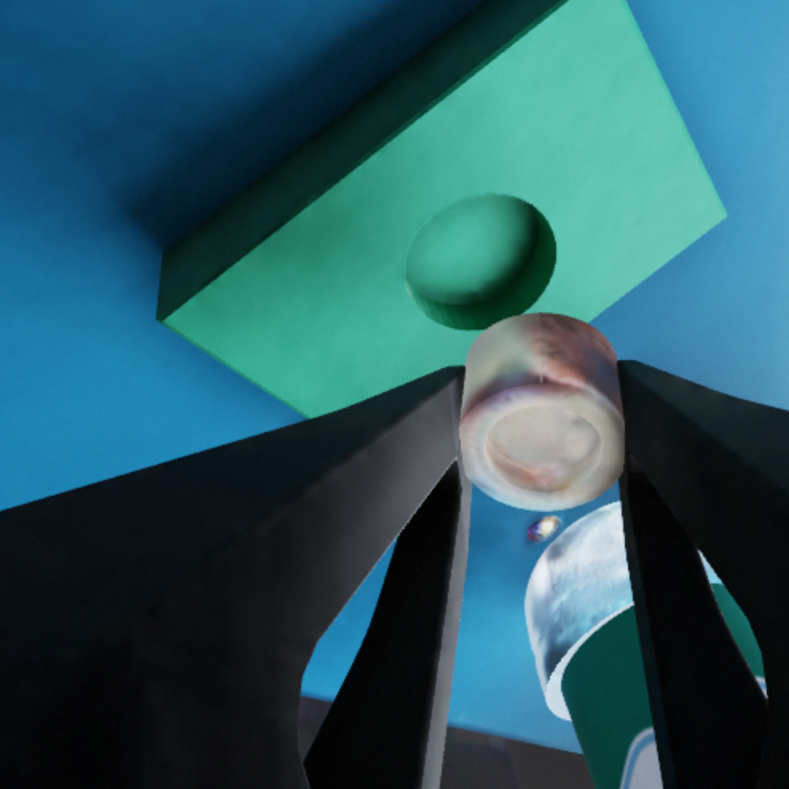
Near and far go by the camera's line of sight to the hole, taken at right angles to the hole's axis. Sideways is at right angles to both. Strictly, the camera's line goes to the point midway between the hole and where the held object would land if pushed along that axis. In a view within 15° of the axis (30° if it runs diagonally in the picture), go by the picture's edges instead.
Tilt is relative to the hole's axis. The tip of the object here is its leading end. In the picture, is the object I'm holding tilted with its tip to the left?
No
